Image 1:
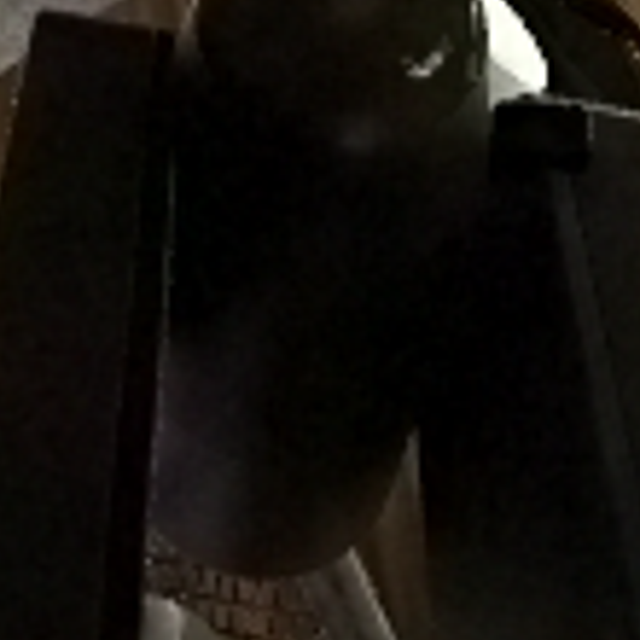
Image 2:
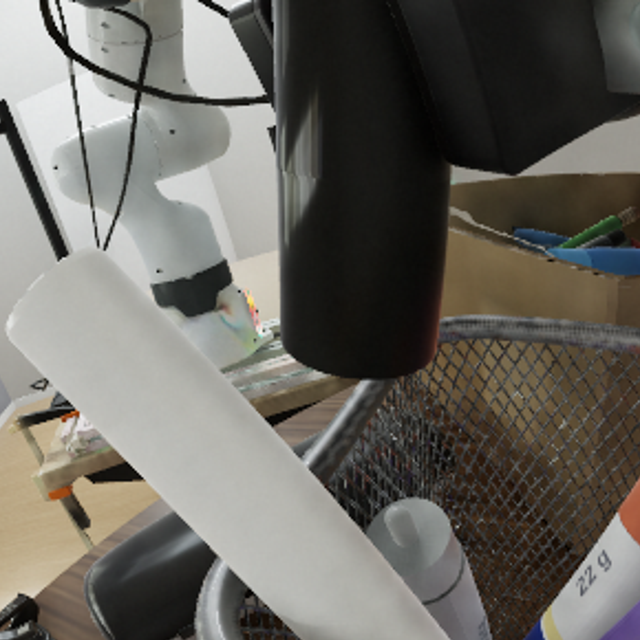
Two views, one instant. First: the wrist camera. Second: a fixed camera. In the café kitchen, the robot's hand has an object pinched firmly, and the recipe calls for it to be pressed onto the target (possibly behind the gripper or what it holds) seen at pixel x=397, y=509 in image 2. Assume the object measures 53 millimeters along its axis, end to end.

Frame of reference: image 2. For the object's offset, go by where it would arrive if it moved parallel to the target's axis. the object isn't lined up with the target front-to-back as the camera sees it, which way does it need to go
back, away from the camera
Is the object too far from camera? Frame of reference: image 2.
No
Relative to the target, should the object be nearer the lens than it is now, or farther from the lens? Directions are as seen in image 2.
Farther
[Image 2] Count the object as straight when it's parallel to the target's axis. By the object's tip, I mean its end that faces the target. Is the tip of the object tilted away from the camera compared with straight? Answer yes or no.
yes
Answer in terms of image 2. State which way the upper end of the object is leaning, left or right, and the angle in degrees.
Right, 12 degrees
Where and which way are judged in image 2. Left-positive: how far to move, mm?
-2 mm
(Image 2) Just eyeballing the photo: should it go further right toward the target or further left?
It should go further right.
